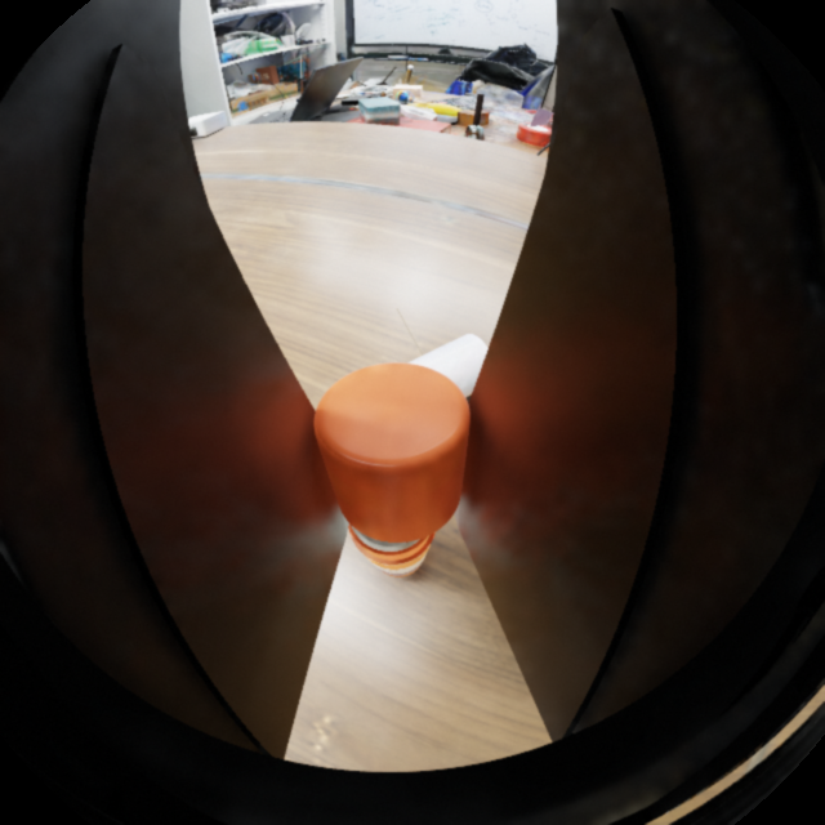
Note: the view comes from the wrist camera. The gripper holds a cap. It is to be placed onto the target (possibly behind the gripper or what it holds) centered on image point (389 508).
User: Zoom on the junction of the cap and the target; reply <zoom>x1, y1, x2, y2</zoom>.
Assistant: <zoom>280, 360, 540, 620</zoom>
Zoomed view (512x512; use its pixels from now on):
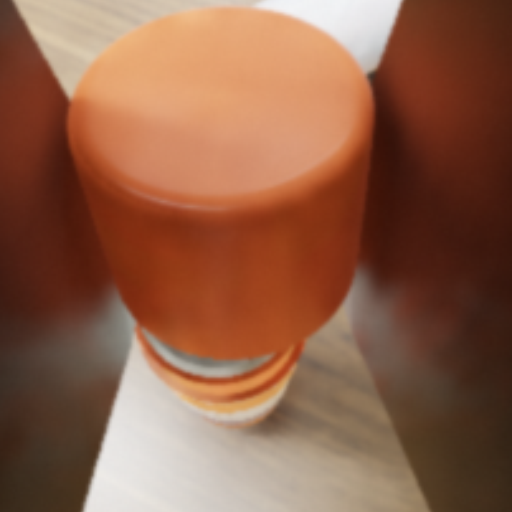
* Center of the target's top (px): (216, 292)
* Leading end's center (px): (234, 250)
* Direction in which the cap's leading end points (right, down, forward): [0.03, 0.72, 0.69]
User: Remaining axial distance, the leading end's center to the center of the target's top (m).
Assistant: Hard to tell from nearly end-on: probably 0.0110 to 0.0220 m. A look from the side would help.
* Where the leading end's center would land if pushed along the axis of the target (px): (237, 289)
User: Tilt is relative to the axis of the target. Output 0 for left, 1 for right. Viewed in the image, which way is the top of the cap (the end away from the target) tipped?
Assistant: 0
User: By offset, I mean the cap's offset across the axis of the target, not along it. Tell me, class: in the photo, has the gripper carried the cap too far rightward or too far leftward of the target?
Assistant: It has carried it too far rightward.
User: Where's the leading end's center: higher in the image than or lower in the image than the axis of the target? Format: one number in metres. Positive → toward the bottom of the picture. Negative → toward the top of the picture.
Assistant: -0.0005
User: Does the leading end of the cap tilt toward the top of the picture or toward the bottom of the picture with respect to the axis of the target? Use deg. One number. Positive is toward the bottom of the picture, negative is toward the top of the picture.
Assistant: +17
